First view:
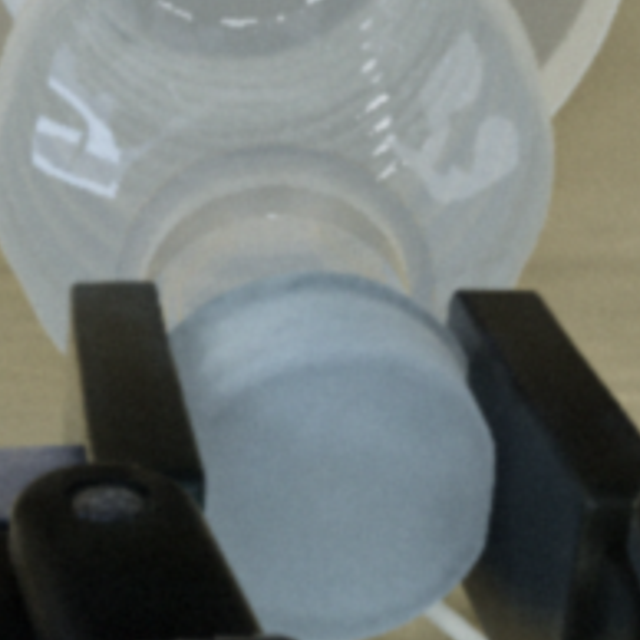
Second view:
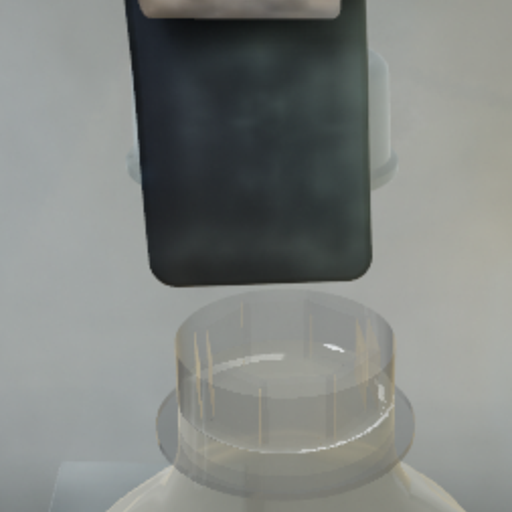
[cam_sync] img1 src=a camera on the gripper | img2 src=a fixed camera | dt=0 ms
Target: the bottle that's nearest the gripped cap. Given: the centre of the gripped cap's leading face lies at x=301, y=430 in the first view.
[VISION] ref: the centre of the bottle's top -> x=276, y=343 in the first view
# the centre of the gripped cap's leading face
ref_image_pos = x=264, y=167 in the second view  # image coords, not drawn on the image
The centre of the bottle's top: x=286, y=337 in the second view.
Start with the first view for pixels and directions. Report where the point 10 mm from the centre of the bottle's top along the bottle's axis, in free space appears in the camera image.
x=280, y=393
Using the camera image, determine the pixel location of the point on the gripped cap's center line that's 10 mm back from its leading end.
x=324, y=491
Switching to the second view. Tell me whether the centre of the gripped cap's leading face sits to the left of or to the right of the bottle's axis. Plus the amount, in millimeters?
left, 2.2 mm
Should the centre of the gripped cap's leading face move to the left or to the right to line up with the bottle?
right
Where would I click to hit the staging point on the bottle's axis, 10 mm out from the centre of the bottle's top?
x=286, y=260
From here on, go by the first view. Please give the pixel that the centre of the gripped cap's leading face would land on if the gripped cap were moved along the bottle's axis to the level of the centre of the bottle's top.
x=291, y=323
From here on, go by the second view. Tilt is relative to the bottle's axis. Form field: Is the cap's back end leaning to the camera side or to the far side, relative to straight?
The back end leans 7° to the far side.
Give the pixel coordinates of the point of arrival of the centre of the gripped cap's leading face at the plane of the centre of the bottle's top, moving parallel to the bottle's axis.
x=267, y=332
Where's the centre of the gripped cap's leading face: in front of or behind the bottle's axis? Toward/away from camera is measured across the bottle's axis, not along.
behind
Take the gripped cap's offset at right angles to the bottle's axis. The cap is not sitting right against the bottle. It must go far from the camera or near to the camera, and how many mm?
Near to the camera, by 1.2 mm.
